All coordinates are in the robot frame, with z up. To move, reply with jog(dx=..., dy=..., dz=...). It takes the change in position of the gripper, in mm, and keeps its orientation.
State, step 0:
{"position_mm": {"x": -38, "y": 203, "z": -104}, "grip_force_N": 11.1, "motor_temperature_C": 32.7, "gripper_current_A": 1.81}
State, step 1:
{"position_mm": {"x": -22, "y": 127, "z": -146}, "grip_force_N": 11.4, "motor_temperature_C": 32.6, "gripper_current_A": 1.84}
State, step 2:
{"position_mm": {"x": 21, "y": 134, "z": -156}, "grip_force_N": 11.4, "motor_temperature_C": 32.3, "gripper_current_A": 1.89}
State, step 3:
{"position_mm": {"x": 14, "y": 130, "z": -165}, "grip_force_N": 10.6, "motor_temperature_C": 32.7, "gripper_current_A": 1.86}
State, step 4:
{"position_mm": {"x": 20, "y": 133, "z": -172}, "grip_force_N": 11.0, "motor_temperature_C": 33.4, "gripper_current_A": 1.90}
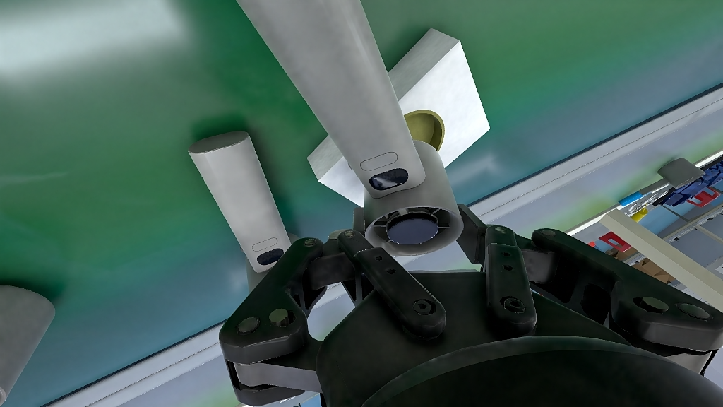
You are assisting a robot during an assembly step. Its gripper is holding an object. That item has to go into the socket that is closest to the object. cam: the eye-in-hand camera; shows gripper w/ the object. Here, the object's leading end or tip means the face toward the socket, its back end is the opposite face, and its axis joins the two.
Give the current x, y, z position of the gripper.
{"x": 20, "y": 133, "z": -172}
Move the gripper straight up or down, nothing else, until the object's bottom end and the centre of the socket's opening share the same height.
jog(dx=0, dy=0, dz=-15)
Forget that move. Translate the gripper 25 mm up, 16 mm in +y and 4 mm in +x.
jog(dx=4, dy=16, dz=25)
